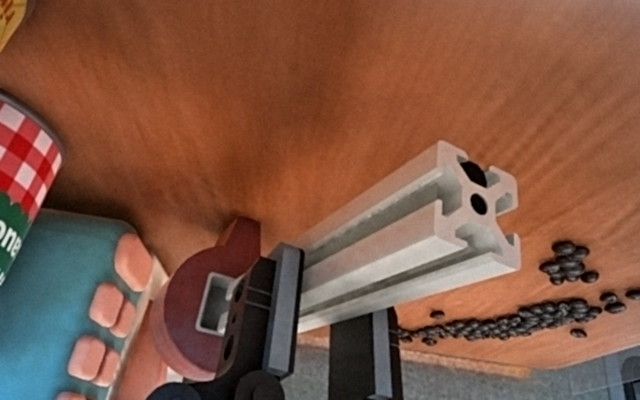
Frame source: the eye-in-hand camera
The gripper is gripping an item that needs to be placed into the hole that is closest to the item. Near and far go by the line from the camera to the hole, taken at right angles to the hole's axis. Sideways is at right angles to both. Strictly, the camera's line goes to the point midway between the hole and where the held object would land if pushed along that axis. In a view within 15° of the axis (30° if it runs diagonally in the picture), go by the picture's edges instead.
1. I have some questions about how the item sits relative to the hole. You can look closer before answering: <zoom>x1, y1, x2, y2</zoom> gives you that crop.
<zoom>180, 230, 350, 400</zoom>
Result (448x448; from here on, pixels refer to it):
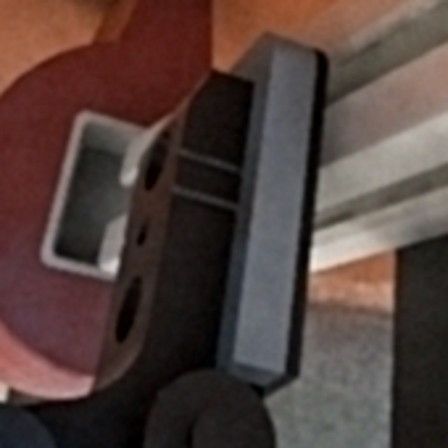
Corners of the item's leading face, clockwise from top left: (130, 137), (248, 173), (221, 300), (96, 268)
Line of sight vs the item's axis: 21°
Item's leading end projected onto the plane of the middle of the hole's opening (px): (166, 223)
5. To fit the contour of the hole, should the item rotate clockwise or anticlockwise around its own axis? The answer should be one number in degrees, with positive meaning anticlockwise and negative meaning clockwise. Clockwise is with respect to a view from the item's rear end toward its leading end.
1
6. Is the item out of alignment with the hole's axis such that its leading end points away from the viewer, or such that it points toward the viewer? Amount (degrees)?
1° away
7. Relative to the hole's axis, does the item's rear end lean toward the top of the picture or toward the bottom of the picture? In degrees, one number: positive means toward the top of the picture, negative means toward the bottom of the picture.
-1
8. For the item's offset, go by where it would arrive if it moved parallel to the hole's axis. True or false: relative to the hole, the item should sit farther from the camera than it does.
False
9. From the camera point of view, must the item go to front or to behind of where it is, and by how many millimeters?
To front, 3.3 mm
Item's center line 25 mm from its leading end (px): (233, 191)
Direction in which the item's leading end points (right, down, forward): [-0.47, 0.36, 0.81]
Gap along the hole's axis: 4.5 mm
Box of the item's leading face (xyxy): [96, 137, 248, 300]
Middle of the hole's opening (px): (133, 203)
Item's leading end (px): (175, 218)
